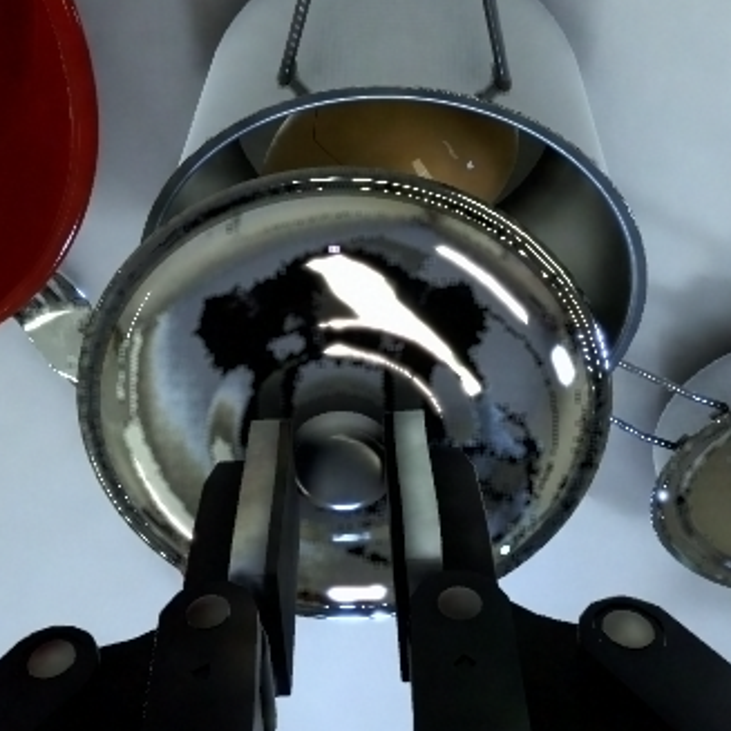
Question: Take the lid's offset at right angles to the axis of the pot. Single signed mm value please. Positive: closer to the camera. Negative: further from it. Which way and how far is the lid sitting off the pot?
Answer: -8.3
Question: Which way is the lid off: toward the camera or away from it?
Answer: Away from the camera, 8.3 mm.
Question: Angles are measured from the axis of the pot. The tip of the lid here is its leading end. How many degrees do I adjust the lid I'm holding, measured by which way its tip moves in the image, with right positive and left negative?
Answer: 3°
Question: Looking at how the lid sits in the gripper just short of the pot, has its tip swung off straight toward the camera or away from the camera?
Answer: Its tip has swung 15° away from the camera.
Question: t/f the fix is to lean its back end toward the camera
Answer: false
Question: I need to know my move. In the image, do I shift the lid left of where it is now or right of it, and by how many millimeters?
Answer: Right of it, 7.2 mm
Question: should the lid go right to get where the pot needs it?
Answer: yes
